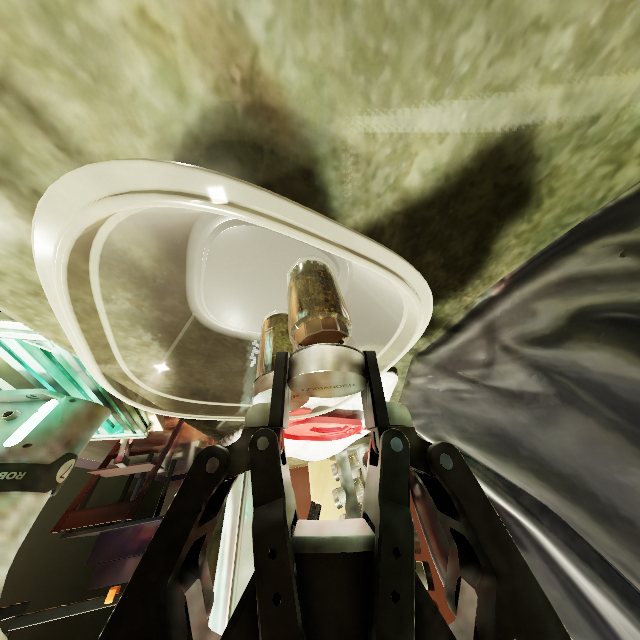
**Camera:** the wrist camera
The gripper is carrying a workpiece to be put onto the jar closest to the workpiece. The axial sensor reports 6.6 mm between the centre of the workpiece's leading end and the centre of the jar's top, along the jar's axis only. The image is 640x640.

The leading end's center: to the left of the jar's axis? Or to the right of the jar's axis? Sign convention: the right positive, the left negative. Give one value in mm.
0.1
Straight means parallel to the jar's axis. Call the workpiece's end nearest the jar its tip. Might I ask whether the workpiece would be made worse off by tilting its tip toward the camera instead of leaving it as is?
Yes
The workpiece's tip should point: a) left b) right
a
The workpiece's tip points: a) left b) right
b
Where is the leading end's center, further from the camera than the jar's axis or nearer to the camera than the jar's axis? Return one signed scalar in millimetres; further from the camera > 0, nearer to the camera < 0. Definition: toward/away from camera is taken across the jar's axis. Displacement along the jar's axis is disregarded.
2.1
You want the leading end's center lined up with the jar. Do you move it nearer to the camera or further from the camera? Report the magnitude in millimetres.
nearer, 2.1 mm
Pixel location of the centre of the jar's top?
[324, 350]
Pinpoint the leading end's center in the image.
[326, 362]
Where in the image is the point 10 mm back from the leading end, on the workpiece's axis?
[327, 378]
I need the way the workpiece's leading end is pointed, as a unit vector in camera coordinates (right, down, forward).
[-0.02, -0.80, 0.61]
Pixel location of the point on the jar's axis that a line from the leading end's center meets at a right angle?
[326, 360]
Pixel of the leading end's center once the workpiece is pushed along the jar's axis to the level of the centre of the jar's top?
[325, 352]
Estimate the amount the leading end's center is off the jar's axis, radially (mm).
2.1 mm
